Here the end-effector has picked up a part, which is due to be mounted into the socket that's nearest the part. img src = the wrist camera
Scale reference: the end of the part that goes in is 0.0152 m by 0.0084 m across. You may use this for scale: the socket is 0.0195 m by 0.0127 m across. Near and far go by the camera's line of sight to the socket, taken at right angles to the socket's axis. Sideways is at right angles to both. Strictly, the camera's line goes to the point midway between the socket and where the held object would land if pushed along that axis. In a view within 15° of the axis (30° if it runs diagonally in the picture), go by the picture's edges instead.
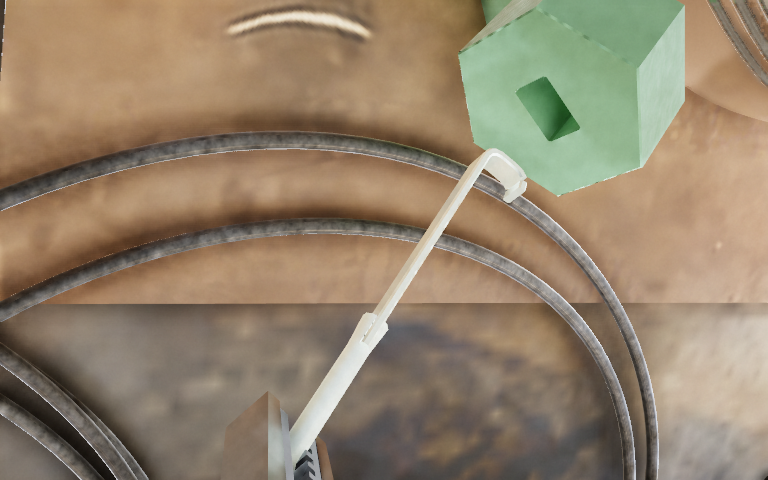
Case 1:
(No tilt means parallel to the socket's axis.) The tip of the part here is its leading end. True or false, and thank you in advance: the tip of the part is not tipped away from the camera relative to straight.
True

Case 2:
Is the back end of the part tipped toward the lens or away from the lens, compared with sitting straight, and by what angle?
Away from the lens, 3°

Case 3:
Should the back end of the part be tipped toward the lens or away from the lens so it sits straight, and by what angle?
Toward the lens, 3°

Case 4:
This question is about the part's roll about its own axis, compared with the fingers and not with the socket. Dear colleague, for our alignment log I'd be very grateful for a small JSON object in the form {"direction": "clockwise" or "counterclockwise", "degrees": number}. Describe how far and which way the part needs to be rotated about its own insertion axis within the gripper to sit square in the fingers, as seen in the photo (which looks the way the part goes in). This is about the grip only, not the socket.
{"direction": "clockwise", "degrees": 15}

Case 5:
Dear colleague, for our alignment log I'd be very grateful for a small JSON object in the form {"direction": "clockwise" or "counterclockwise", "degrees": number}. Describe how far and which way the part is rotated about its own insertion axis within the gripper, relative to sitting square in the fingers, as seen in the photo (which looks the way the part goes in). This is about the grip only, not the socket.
{"direction": "counterclockwise", "degrees": 15}

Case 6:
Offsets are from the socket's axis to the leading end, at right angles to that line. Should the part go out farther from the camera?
Yes

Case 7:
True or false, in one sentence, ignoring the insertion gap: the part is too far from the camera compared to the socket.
False, it is not too far from the camera.

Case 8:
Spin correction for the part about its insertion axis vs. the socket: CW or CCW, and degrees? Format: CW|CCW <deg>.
CW 13

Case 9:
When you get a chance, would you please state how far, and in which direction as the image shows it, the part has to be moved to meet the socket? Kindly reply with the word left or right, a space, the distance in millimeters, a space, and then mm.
left 1 mm

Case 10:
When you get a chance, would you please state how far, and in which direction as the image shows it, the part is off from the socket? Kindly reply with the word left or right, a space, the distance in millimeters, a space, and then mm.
right 1 mm

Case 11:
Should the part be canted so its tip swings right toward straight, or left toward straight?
Right

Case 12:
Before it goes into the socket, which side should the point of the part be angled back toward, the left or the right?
It should be angled back toward the right.

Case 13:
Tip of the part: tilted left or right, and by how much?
Left by 6°
